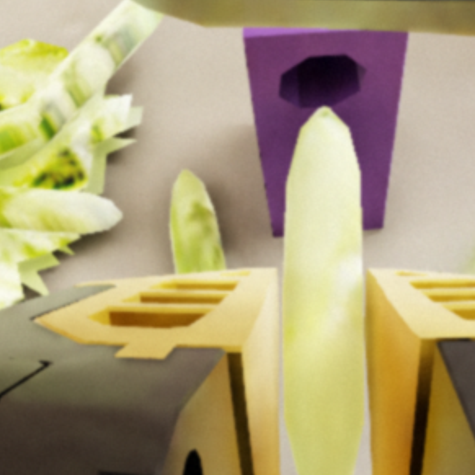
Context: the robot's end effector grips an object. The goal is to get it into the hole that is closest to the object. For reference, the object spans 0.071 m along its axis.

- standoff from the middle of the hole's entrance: 7.1 mm
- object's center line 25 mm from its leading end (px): (322, 235)
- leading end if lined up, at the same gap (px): (324, 108)
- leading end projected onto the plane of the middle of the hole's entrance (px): (321, 82)

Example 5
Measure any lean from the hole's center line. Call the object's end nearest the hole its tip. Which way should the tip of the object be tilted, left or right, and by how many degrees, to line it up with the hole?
Left, 6 degrees

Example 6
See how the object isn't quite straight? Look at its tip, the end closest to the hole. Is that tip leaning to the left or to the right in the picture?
Right
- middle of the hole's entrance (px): (321, 82)
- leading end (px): (324, 108)

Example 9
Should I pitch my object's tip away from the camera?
Yes.

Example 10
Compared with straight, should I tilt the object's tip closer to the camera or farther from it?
Farther from the camera.
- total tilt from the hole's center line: 15°
